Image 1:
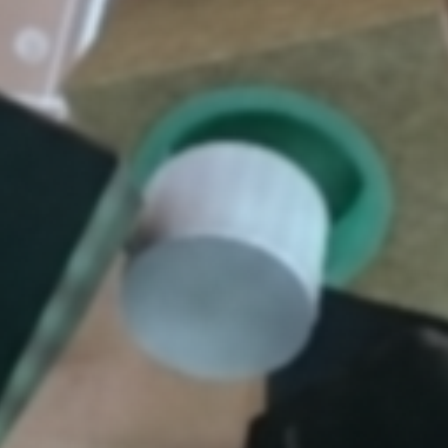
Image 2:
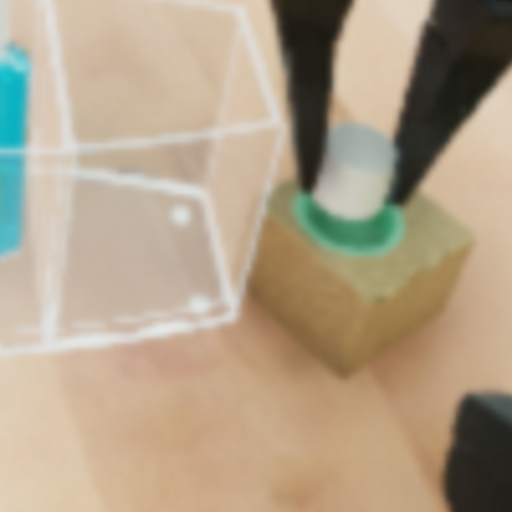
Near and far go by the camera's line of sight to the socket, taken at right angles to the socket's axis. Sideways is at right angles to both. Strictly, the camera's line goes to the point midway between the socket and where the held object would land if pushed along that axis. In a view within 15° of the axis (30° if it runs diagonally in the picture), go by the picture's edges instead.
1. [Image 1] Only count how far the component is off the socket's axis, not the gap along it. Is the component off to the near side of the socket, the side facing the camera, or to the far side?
near

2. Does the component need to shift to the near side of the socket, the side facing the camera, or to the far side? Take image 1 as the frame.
far

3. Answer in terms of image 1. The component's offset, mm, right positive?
-2.7 mm

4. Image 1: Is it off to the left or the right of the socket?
left
